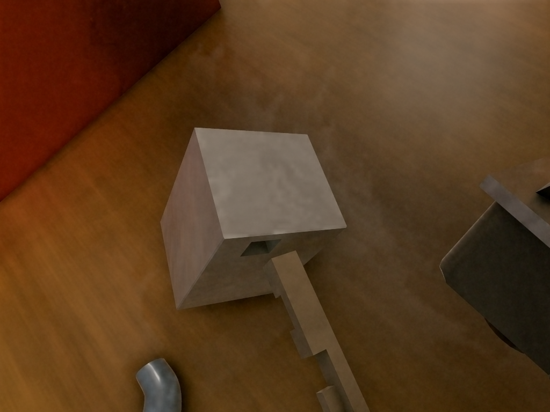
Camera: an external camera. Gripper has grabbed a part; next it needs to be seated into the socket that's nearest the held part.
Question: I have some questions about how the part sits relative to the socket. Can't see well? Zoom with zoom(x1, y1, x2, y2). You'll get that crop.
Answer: zoom(170, 190, 340, 360)
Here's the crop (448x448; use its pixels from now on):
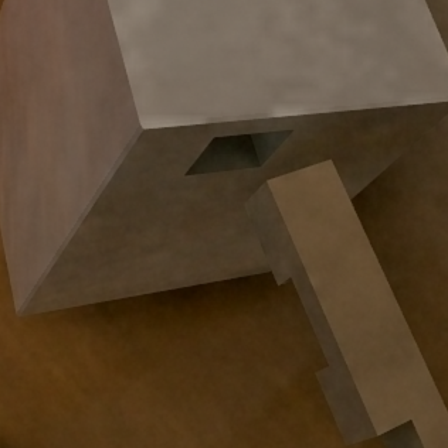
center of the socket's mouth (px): (238, 152)
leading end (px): (286, 182)
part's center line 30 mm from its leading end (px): (391, 418)
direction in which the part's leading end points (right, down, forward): [-0.40, -0.86, 0.31]
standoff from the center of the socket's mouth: 5 mm
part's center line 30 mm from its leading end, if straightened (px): (367, 427)
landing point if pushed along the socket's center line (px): (274, 144)
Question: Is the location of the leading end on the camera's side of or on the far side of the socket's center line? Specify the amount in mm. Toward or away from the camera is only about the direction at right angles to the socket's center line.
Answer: far side, 1 mm
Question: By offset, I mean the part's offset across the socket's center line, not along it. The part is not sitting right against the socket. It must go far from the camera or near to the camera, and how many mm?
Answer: Near to the camera, by 1 mm.
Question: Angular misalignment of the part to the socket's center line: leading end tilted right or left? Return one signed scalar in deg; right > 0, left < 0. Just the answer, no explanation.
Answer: -6
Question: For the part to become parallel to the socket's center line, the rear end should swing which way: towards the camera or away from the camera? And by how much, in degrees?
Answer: towards, 7 deg
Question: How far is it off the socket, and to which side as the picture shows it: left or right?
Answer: 5 mm to the right
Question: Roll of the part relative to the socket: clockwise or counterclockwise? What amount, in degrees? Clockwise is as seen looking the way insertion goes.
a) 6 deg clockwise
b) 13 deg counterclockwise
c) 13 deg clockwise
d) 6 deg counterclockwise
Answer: d
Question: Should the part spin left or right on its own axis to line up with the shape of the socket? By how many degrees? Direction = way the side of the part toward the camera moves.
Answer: right, 6 deg
